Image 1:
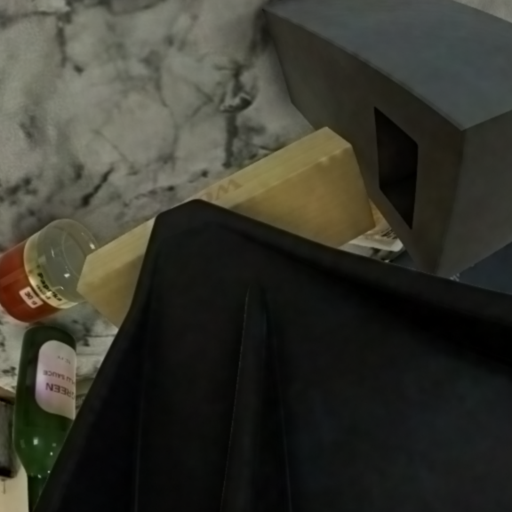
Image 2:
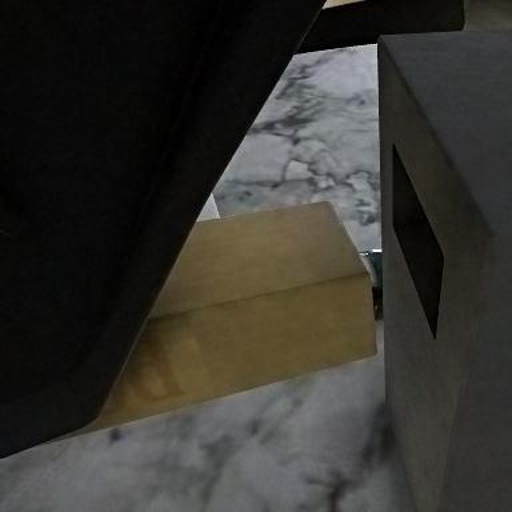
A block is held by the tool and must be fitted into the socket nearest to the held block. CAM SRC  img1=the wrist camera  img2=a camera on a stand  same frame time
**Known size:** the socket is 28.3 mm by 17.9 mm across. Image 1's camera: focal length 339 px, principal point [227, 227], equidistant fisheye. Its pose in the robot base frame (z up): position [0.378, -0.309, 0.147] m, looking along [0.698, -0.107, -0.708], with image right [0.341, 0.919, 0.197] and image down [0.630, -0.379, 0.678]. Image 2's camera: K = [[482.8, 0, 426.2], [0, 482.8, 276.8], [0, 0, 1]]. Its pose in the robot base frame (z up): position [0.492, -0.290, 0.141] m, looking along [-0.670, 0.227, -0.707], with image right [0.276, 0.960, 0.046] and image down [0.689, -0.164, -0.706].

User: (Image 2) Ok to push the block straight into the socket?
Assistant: No. Tilt the block's tail end 2.6° up in the image and 4.9° away from the camera, pivoting on its leading end. Roll it 12.6° clockwise, as seen from its tail end. Shift the block 3.9 mm up in the image and 2.5 mm toward the camera. Then guide it straight in.
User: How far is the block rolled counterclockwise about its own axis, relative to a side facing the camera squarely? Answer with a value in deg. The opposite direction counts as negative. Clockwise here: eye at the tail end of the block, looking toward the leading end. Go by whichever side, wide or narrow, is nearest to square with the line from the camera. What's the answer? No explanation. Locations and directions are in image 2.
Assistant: -32.8
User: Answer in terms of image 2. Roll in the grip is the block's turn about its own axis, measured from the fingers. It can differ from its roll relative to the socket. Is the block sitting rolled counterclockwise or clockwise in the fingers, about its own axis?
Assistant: counterclockwise
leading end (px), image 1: [353, 176]
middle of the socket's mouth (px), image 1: [395, 170]
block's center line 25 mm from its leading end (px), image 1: [265, 221]
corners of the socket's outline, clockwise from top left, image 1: [373, 105], [418, 144], [411, 231], [379, 188]
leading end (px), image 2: [352, 271]
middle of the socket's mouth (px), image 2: [413, 237]
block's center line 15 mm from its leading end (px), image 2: [254, 292]
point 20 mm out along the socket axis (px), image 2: [282, 257]
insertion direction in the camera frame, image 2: [0.96, -0.16, 0.23]
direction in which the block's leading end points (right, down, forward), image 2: [0.93, -0.21, 0.31]
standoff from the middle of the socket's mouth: 10.0 mm
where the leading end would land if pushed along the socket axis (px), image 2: [413, 262]
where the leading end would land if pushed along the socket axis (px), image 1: [386, 162]
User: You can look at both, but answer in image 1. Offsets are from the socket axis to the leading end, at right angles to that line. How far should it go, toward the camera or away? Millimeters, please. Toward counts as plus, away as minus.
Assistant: +3.7 mm
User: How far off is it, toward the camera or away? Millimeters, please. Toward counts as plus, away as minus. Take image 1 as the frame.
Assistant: -3.7 mm
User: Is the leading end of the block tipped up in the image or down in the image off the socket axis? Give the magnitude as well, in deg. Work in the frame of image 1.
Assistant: up, 4.8°
